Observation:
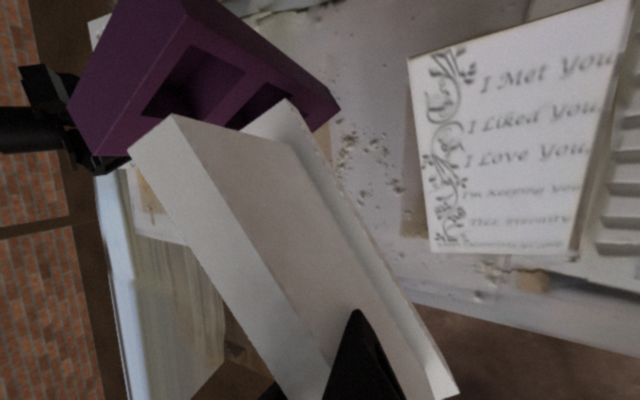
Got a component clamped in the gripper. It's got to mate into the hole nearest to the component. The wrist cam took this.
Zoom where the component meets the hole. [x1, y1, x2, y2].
[130, 40, 400, 310]
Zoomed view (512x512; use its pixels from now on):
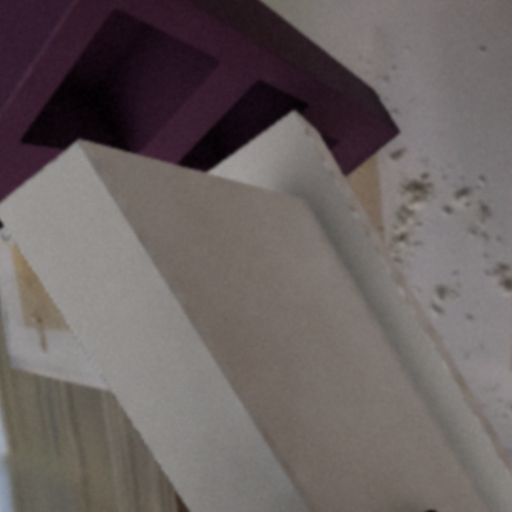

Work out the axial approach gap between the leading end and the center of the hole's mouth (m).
0.0099

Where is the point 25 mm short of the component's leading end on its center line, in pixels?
(292,203)

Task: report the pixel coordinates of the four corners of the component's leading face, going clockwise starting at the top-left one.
(197,177), (294,108), (317,129), (235,186)

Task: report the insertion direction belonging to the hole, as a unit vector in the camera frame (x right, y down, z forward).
[-0.52, -0.85, 0.05]

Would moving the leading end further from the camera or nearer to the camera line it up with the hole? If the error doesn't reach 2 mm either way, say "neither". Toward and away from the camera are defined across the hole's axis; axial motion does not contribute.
neither

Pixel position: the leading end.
(261,152)

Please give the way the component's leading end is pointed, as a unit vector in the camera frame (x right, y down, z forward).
[-0.51, -0.86, -0.06]

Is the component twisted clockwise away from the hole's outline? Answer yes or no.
Yes

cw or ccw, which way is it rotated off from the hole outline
cw

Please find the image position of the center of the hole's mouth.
(245,134)

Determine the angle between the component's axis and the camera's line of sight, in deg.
71

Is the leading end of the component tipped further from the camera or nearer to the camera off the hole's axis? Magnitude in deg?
6 degrees nearer

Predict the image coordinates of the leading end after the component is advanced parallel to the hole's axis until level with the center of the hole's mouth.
(249,132)
